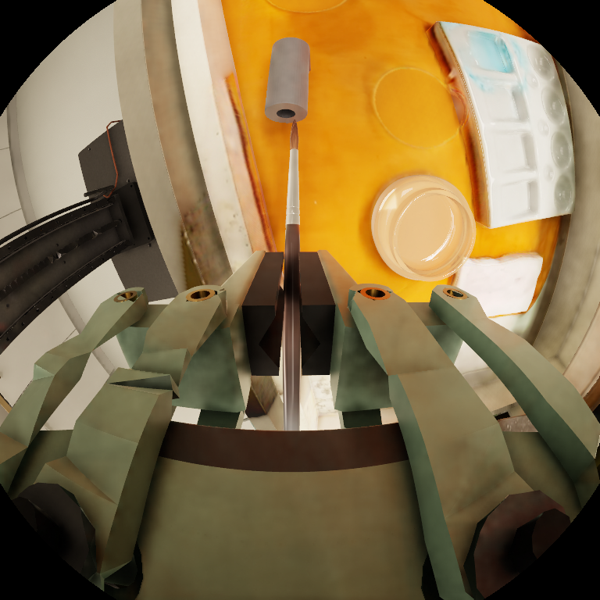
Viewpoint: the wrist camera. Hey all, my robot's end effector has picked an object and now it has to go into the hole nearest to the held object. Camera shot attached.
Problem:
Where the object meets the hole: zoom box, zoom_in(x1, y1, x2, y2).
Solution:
zoom_in(240, 90, 340, 190)
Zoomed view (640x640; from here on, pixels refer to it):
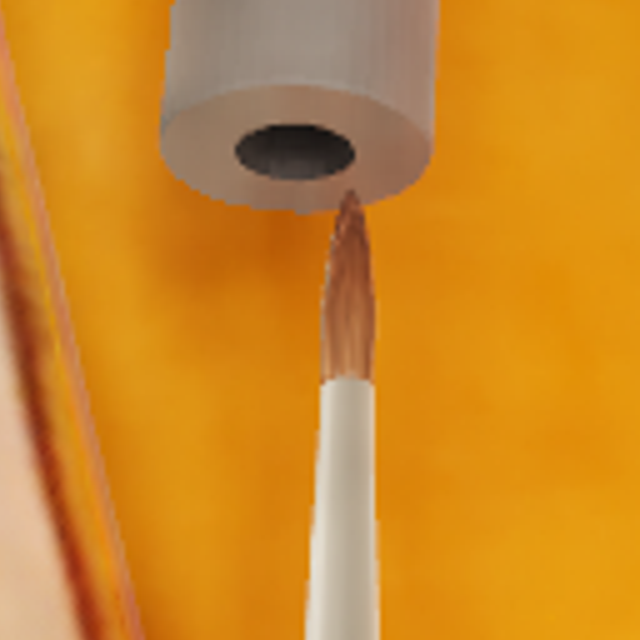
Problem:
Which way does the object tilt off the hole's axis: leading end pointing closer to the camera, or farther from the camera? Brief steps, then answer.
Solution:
Leading end at (351, 190)
30 mm back along its center line: (344, 527)
If it were straight, that would be at (334, 540)
The difference has a component of 11.4 px closer to the camera
At about 4.04 px/mm, that's 11.4 / 4.04 = 2.8 mm
Its back end leans asin(2.8 / 30) = 5° that way, so its leading end points farther from the camera
So: farther
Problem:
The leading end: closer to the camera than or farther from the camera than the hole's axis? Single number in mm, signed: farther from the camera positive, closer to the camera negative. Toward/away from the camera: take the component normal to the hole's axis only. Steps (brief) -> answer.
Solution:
Leading end at (351, 190), hole at (295, 153)
Gap along the axis ≈ 1.8 mm
Pushed straight in, it lands at (352, 171)
Its miss has a component of 15.8 px farther from the camera
Scale that way ≈ 6.25 px/mm
Offset = 15.8 / 6.25 = 2.5 mm
So: 2.5
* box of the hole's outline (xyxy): [235, 123, 355, 180]
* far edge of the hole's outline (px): (294, 180)
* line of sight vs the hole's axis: 59°
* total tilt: 6°
